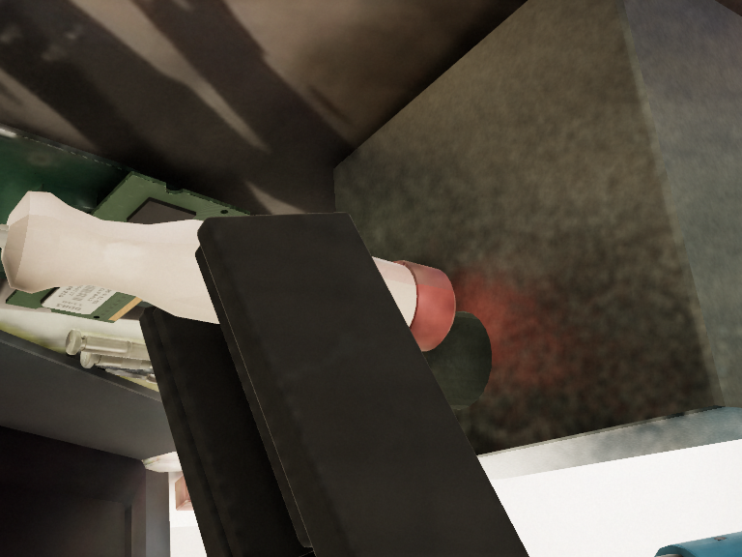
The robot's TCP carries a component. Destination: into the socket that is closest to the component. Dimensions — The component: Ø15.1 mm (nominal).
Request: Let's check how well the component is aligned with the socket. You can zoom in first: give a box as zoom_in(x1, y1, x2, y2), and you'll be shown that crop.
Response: zoom_in(170, 110, 610, 550)
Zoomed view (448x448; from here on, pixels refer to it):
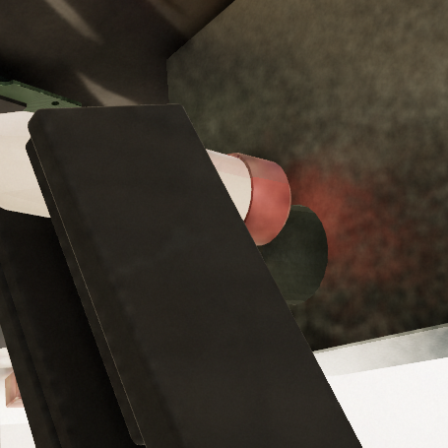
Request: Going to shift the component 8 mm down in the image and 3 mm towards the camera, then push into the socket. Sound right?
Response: Yes. It's already straight, so go ahead.
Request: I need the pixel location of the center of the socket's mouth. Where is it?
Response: (293, 254)
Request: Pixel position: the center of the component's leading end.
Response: (268, 204)
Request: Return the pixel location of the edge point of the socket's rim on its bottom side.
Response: (287, 304)
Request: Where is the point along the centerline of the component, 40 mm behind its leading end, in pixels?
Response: (51, 166)
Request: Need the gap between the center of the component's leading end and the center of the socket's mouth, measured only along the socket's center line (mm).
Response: 4 mm
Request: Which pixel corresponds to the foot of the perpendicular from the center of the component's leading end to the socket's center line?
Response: (275, 252)
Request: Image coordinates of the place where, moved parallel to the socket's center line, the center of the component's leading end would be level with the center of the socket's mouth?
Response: (285, 206)
